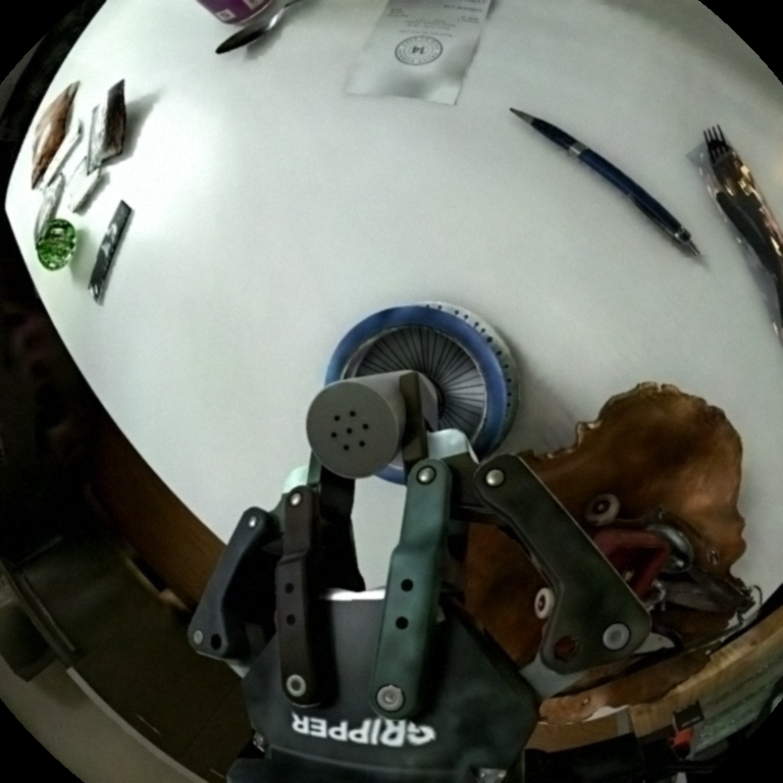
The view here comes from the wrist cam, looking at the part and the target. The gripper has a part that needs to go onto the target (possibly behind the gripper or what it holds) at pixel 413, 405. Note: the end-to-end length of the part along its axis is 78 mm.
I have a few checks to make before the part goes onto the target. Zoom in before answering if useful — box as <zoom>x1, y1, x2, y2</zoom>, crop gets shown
<zoom>310, 330, 480, 500</zoom>
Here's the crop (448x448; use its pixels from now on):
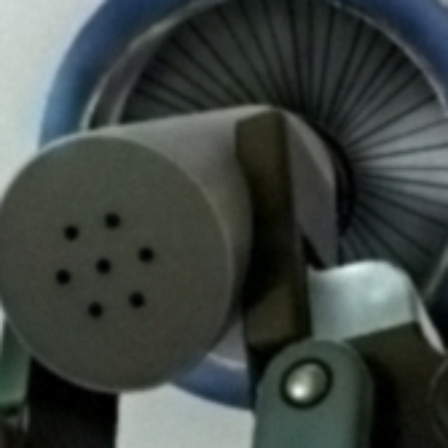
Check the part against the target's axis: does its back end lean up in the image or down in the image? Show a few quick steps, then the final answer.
Leading end at [256, 185]
50 mm back along its center line: [178, 226]
If it were straight, that would be at [190, 261]
The difference has a component of 33.4 px up in the image
At about 6.61 px/mm, that's 33.4 / 6.61 = 5.1 mm
Its back end leans asin(5.1 / 50) = 6° that way, so its leading end points down in the image
Answer: up
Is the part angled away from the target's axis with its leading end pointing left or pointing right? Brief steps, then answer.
Leading end at [256, 185]
50 mm back along its center line: [178, 226]
If it were straight, that would be at [190, 261]
The difference has a component of 11.8 px left
At about 6.64 px/mm, that's 11.8 / 6.64 = 1.8 mm
Its back end leans asin(1.8 / 50) = 2° that way, so its leading end points right
Answer: right
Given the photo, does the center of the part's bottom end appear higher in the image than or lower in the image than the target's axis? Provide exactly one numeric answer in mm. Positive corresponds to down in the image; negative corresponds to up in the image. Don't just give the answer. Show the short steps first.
Leading end at [256, 185], target at [273, 198]
Gap along the axis ≈ 7.1 mm
Pushed straight on, it lands at [263, 177]
Its miss has a component of 20.5 px up in the image
Scale that way ≈ 4.75 px/mm
Offset = 20.5 / 4.75 = 4.3 mm
Answer: -4.3
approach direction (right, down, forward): [0.24, -0.20, 0.95]
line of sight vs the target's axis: 17°
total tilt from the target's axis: 6°
